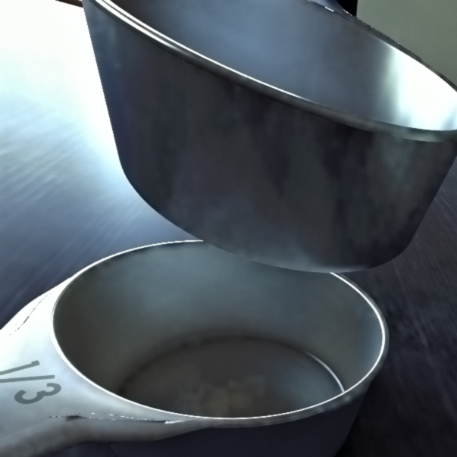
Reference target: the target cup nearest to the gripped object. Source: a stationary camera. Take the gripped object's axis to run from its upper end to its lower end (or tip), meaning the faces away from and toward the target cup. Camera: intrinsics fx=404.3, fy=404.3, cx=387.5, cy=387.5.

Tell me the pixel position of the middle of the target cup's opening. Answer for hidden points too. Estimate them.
[239, 308]

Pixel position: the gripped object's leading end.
[283, 189]

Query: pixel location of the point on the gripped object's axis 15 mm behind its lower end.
[296, 106]

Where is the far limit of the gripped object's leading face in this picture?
[282, 134]

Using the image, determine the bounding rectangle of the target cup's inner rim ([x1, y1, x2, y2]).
[53, 242, 382, 415]

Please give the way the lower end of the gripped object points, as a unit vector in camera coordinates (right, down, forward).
[-0.33, 0.62, 0.71]

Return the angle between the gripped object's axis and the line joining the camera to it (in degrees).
64

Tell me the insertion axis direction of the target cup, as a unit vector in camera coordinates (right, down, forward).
[-0.23, 0.73, 0.64]

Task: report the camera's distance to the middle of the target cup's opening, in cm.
9.4 cm

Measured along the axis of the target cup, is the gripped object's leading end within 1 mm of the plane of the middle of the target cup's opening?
No

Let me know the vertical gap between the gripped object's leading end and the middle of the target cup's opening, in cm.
2.26

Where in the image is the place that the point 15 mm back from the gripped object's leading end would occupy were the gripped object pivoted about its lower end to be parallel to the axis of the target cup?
[288, 100]

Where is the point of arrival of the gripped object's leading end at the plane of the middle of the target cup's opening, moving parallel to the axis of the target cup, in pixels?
[277, 290]

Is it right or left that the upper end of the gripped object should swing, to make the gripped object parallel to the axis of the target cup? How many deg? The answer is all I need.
4° left

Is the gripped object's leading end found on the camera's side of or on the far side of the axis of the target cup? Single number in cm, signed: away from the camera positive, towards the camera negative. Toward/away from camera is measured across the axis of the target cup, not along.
0.94

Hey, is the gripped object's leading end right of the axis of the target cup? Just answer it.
Yes

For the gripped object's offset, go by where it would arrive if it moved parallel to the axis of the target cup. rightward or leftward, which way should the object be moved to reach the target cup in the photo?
leftward

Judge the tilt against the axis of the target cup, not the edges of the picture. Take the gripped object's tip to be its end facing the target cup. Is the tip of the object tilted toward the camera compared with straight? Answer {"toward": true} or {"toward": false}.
{"toward": false}

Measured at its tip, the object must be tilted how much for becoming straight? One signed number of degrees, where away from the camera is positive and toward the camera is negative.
-9°
